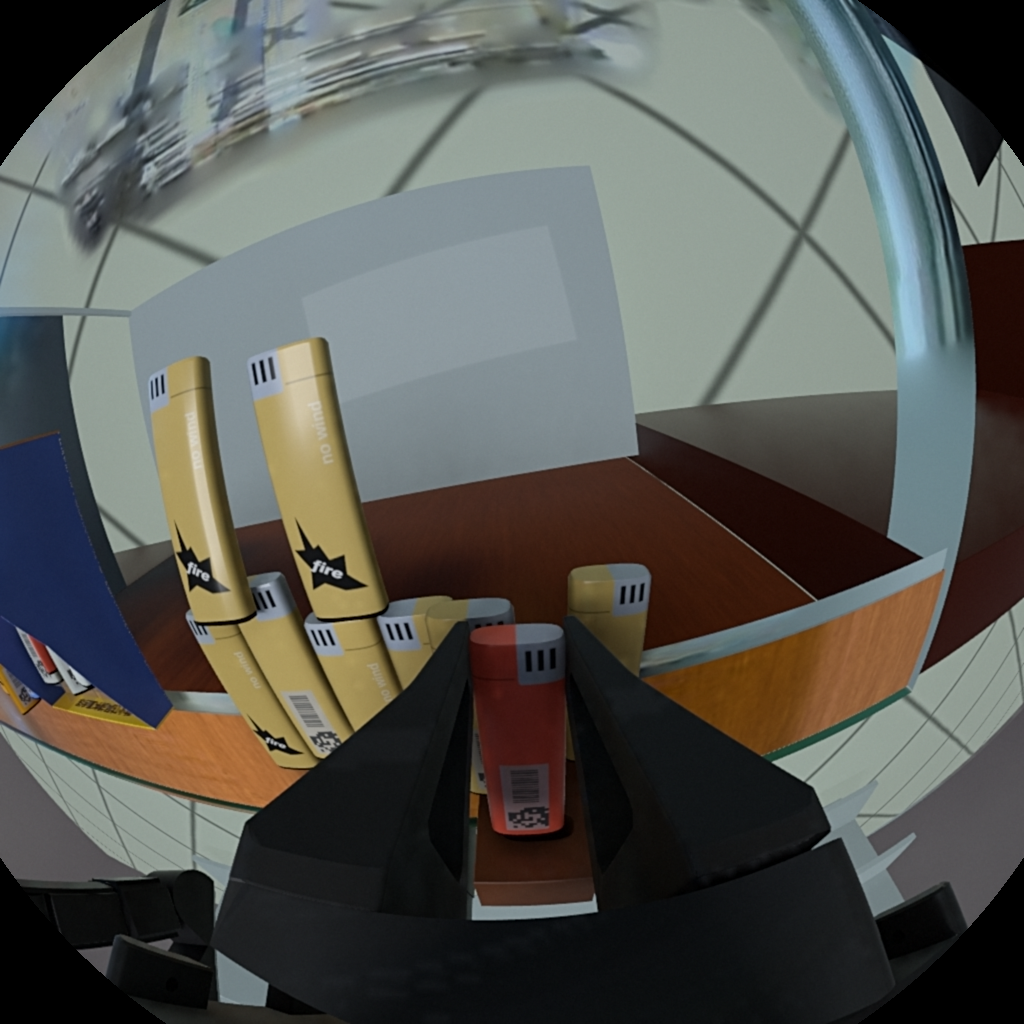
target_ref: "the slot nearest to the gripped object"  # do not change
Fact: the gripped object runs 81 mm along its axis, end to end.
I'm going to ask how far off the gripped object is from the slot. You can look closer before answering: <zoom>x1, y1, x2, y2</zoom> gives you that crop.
<zoom>400, 630, 690, 920</zoom>
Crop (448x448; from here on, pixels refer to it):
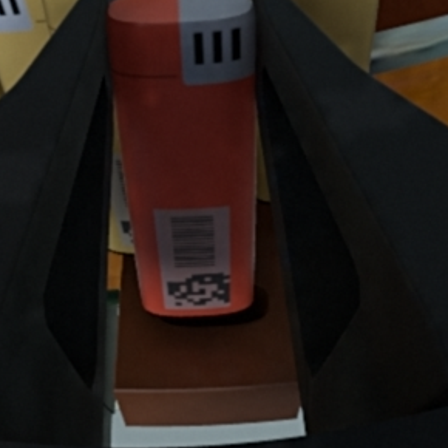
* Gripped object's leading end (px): (197,300)
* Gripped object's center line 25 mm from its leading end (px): (193,234)
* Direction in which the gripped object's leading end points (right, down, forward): [0.06, 0.98, 0.21]
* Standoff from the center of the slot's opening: 2.8 mm
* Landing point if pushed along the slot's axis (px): (198,306)
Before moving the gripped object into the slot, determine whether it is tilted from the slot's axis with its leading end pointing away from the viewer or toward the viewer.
Toward
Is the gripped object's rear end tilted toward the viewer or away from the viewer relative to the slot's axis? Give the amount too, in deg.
6.0° away
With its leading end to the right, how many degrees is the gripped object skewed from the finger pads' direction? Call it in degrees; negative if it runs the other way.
0.9
